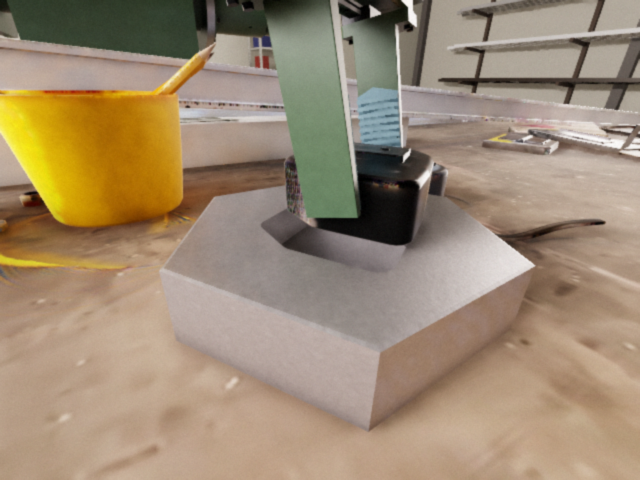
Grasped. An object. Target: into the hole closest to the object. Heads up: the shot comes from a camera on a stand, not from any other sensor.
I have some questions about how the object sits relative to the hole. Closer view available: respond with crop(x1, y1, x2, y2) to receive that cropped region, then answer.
crop(170, 70, 500, 400)
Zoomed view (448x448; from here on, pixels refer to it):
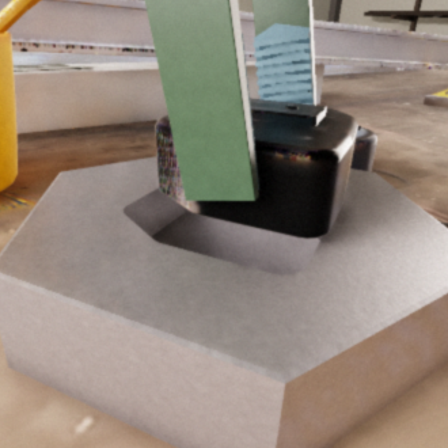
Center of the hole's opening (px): (232, 207)
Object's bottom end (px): (256, 189)
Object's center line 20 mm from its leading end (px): (260, 140)
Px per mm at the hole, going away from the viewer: 1.1
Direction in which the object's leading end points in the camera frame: [-0.01, 0.89, 0.45]
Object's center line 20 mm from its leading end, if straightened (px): (260, 140)
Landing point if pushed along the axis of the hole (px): (256, 193)
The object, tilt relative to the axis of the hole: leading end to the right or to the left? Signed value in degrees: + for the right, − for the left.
0.4
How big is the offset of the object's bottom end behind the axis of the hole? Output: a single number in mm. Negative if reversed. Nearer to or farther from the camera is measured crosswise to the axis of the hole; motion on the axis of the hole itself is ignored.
16.1
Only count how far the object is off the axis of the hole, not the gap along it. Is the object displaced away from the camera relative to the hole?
Yes
